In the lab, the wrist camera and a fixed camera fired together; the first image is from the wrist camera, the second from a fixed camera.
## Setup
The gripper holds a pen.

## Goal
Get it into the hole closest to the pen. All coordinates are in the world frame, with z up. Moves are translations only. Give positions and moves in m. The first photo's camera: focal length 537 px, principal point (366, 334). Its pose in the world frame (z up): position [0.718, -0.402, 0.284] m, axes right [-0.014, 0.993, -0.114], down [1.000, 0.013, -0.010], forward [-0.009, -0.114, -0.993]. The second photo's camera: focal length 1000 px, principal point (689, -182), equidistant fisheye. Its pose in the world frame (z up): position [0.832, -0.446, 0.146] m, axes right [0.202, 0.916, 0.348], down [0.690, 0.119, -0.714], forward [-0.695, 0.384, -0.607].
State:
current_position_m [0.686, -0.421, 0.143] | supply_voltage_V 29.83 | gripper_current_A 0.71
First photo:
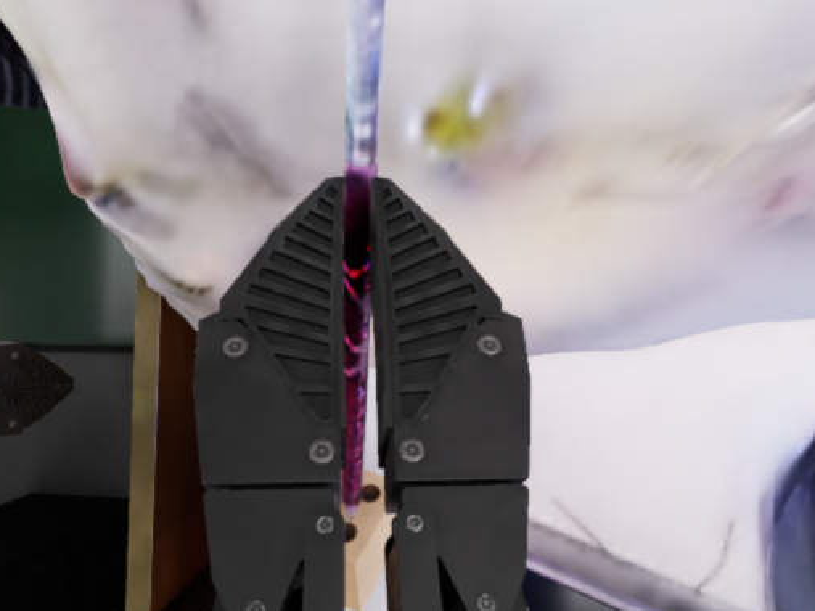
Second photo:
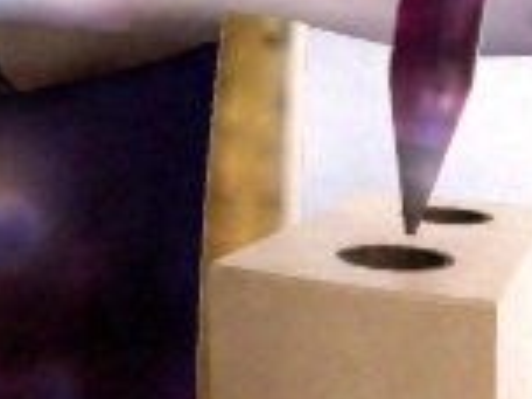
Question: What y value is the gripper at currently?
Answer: -0.421 m

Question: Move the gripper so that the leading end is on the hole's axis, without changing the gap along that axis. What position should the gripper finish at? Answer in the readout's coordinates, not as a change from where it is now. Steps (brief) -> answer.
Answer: Now at [0.686, -0.421, 0.143]
Move by [0.003, -0.002, 0.004]
x: 0.686 + 0.003 = 0.689
y: -0.421 - 0.002 = -0.423
z: 0.143 + 0.004 = 0.147
Answer: [0.689, -0.423, 0.147]
